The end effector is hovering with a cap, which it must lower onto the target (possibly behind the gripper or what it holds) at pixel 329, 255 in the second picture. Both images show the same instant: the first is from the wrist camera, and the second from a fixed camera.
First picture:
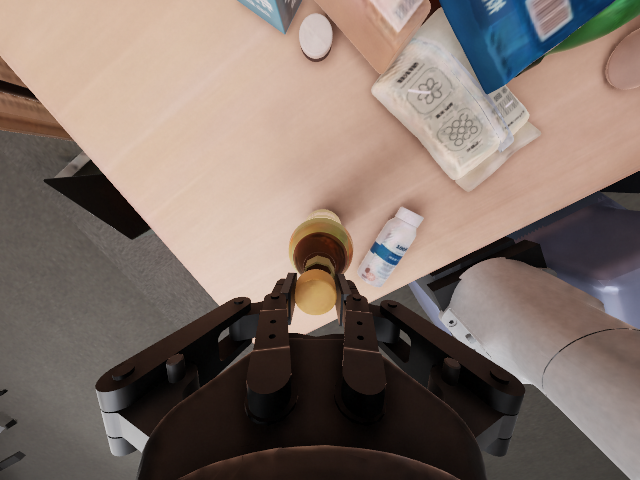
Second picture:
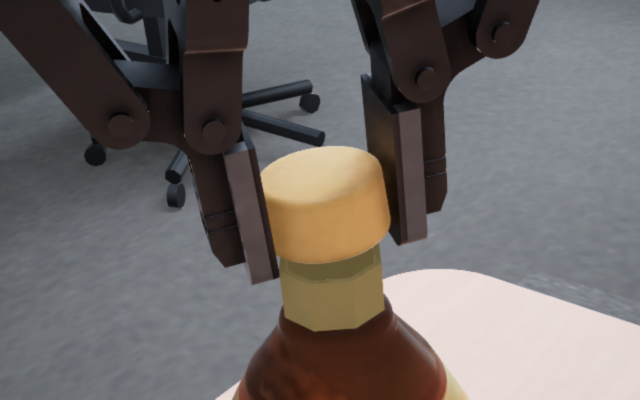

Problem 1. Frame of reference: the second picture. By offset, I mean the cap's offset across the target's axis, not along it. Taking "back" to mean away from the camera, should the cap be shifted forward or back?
forward
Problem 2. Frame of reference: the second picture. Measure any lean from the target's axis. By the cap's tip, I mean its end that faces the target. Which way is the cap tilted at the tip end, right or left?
Right
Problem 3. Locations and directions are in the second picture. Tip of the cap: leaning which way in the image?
Right
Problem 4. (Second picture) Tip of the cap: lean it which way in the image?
Left
